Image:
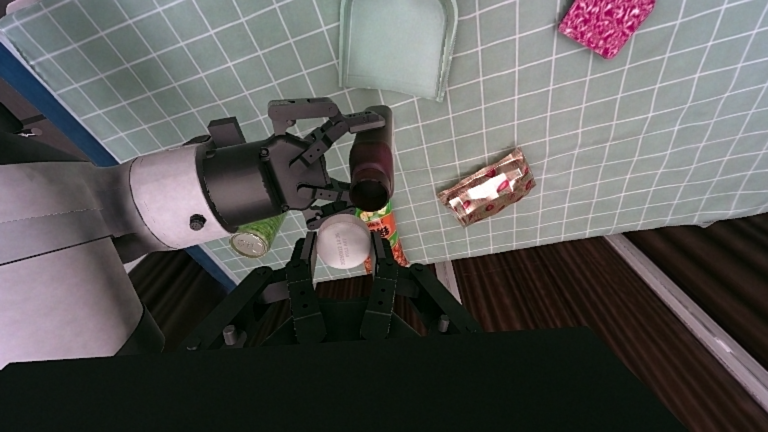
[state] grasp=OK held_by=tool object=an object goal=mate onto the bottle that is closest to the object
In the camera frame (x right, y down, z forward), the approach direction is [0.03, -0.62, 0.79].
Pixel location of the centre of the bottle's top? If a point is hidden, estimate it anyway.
(369, 196)
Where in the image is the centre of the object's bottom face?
(344, 236)
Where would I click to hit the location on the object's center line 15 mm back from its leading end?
(344, 247)
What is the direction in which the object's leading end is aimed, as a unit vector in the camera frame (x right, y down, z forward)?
[-0.12, -0.46, 0.88]
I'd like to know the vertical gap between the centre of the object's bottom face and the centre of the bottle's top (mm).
33.6 mm
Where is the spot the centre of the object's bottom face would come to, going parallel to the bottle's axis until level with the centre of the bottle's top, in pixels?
(349, 211)
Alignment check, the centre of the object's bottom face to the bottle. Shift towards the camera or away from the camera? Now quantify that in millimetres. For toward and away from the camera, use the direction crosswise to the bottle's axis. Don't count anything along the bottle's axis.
towards, 19.9 mm
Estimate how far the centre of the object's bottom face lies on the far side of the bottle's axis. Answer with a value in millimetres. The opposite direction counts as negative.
+19.9
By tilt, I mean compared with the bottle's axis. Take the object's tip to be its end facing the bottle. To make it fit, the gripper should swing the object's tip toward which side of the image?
Right
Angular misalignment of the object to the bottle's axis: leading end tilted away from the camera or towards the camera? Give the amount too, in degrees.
away, 12°
